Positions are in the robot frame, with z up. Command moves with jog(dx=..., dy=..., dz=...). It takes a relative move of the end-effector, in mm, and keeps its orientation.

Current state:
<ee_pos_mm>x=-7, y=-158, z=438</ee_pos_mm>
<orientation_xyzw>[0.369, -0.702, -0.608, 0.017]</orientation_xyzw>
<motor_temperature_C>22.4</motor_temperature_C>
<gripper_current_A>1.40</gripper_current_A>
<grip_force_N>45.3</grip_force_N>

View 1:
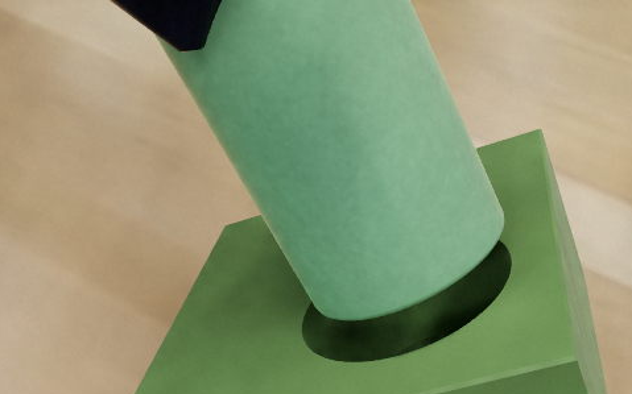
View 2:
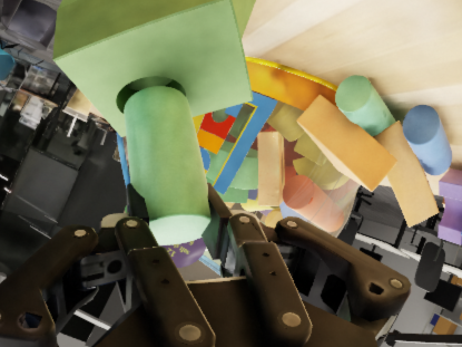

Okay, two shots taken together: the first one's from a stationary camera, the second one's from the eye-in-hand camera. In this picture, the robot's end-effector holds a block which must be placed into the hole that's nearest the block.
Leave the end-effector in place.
jog(dx=0, dy=0, dz=0)
